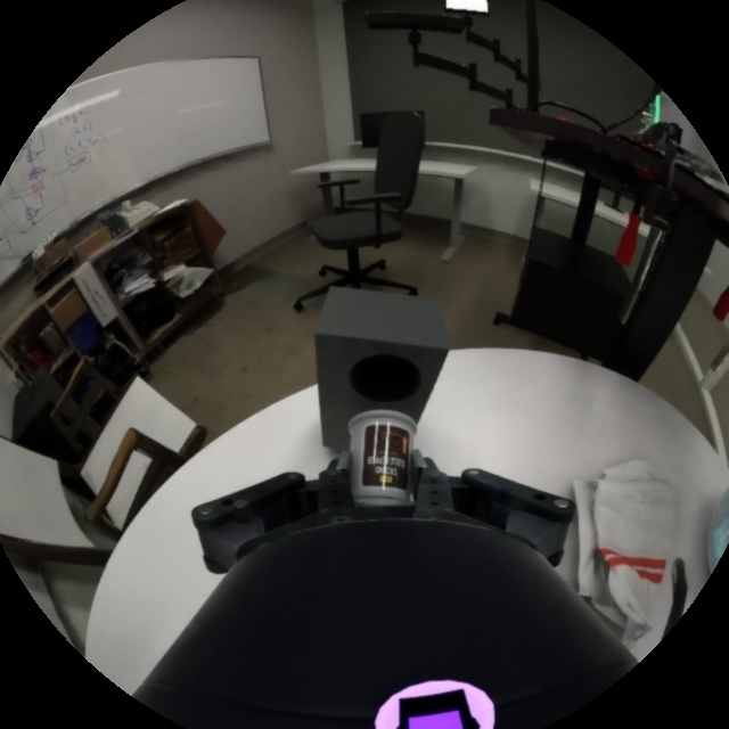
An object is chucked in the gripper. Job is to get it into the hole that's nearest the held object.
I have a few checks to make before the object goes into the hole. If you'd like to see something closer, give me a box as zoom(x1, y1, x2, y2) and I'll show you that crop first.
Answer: zoom(260, 290, 510, 540)
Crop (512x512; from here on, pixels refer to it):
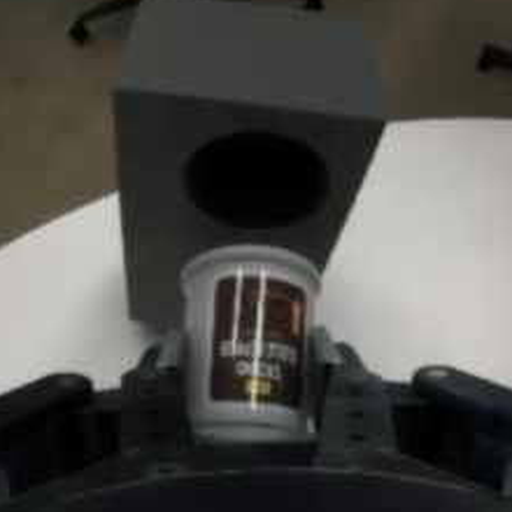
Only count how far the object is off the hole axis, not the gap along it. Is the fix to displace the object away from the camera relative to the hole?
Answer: No
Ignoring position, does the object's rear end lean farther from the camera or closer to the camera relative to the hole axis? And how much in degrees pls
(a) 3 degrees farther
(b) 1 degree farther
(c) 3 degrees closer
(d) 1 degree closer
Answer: a
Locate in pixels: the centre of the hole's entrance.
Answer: (256, 185)
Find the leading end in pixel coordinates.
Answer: (251, 279)
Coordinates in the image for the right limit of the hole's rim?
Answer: (330, 187)
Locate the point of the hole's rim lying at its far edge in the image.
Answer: (254, 228)
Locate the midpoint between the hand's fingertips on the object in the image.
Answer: (249, 354)
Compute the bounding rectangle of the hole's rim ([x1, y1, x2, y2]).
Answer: [182, 132, 329, 228]
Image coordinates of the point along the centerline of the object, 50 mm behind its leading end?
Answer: (242, 433)
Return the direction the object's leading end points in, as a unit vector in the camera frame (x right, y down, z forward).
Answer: [0.08, -0.76, 0.64]
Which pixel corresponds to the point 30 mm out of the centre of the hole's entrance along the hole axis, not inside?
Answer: (252, 269)
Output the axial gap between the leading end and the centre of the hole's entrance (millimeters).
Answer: 18.8 mm
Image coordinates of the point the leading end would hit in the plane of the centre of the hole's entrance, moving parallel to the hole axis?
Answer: (254, 232)
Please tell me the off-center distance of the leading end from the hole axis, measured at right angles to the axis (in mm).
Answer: 24.6 mm
